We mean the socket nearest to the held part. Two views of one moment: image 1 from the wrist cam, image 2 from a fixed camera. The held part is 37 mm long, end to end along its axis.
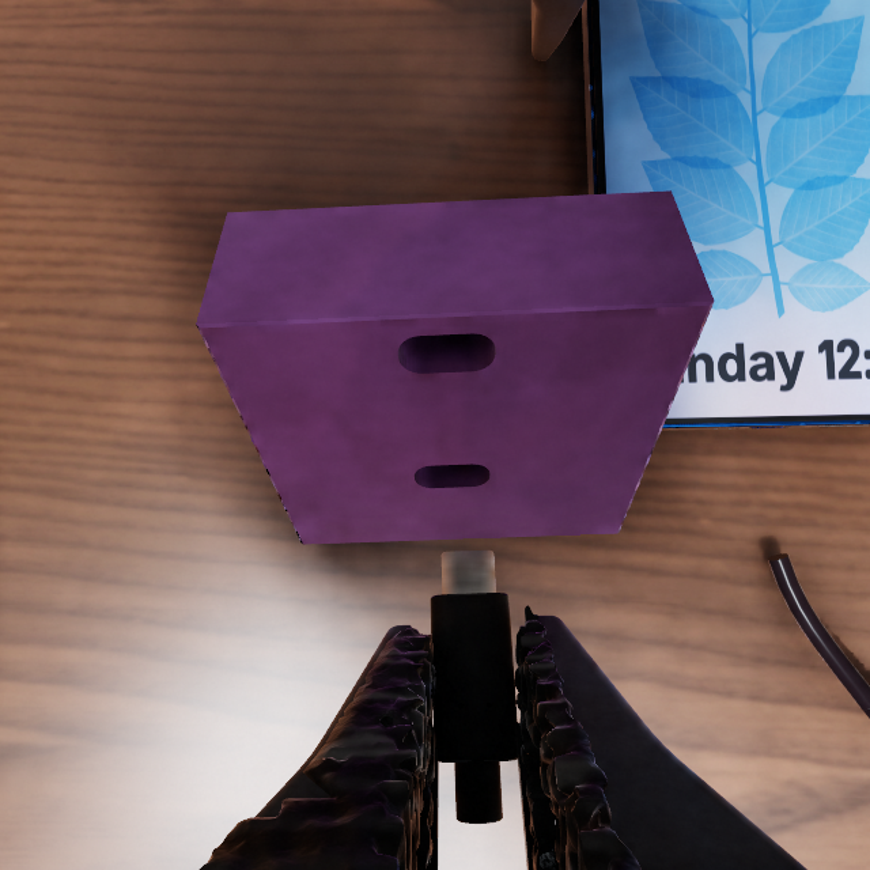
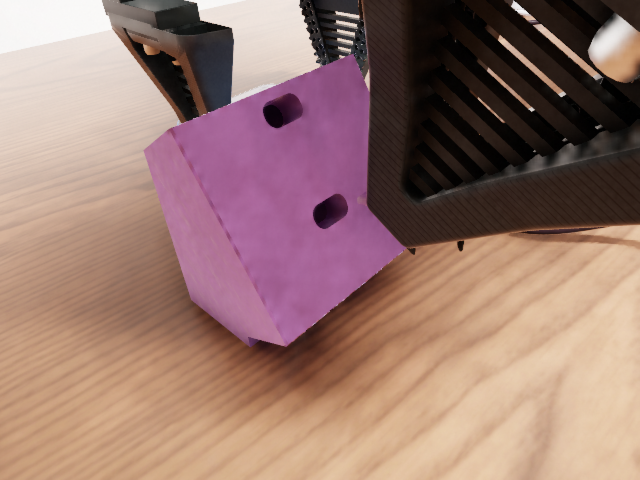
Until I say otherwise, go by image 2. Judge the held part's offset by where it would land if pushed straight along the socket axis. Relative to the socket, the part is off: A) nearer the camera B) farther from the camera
B

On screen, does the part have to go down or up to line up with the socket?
Down

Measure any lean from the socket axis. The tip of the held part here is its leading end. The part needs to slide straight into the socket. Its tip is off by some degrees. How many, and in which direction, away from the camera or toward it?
4.6 degrees, toward the camera.

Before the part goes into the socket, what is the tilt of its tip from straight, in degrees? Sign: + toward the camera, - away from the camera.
+4.6°

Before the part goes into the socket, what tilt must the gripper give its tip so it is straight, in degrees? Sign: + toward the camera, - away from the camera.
-4.6°

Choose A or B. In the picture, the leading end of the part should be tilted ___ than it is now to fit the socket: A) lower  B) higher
A
